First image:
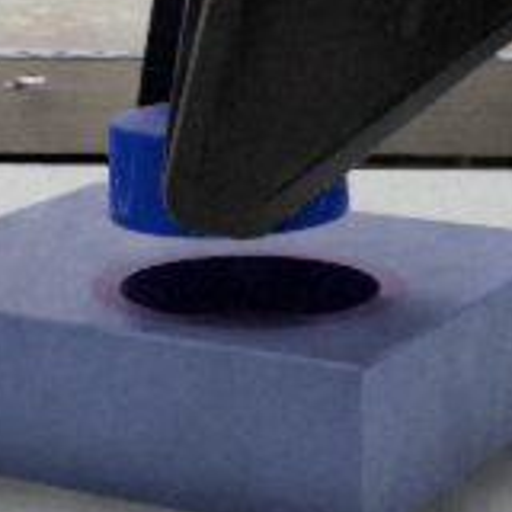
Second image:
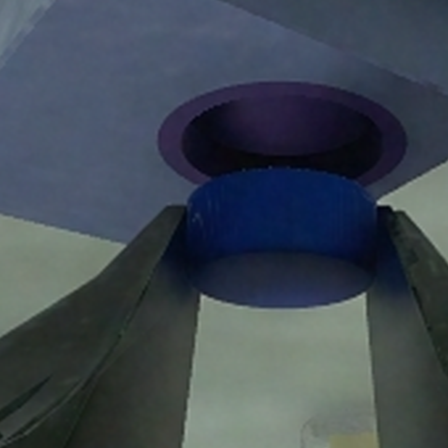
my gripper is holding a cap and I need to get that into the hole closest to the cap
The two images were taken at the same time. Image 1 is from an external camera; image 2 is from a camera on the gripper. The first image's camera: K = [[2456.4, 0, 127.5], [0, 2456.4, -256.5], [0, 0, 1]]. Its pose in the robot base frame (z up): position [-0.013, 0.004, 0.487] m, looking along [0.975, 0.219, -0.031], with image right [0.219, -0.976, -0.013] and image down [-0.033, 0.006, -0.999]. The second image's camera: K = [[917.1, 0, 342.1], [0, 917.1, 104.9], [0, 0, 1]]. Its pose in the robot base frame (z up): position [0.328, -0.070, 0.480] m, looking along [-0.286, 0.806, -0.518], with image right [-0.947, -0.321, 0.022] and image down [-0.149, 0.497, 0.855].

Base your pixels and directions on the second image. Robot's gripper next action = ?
Swing the cap's back end 2° toward the viewer, pivoting on its leading end. Move the cap 2 mm toward the viewer. Then push it straight in.
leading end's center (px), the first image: (229,211)
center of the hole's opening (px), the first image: (249,286)
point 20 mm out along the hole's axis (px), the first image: (247,130)
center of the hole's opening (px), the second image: (283,148)
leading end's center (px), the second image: (283,208)
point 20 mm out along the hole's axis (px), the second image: (281,263)
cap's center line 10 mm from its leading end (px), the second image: (281,268)
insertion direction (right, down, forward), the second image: [-0.02, -0.85, 0.52]
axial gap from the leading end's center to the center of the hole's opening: 10 mm
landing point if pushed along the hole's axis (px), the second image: (283,155)
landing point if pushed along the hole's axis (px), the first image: (230,286)
